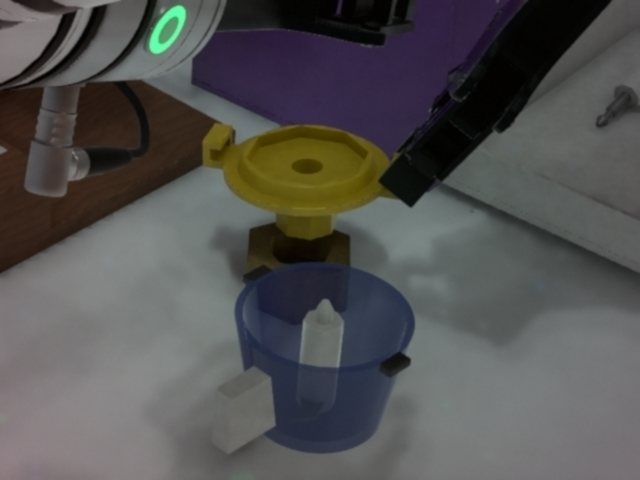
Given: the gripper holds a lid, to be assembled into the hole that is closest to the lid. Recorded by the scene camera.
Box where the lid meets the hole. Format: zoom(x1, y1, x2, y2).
zoom(200, 120, 410, 330)
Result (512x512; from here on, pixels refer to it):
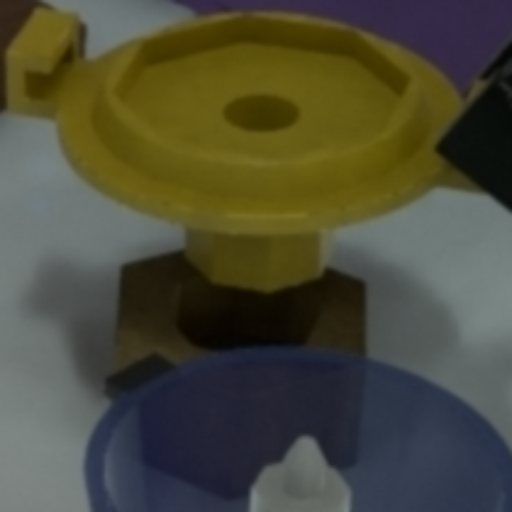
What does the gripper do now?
Swing the lid's rear end 4° right and 4° towards the camera, pivoting on its bottom. Shift the lid 2.0 mm left and 13.8 mm towards the camera. Then push it straight in.
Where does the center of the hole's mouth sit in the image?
[242, 312]
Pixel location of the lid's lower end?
[259, 253]
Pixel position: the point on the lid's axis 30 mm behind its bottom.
[261, 100]
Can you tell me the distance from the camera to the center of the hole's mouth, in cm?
78.4 cm
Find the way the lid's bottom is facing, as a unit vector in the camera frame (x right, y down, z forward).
[-0.02, 0.85, 0.52]
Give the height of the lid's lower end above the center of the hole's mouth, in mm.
2.9 mm
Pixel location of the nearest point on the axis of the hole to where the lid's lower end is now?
[243, 298]
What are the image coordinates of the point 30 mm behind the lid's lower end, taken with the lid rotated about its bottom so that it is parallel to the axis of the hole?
[273, 107]
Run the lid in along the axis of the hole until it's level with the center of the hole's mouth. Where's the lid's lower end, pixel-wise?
[258, 267]
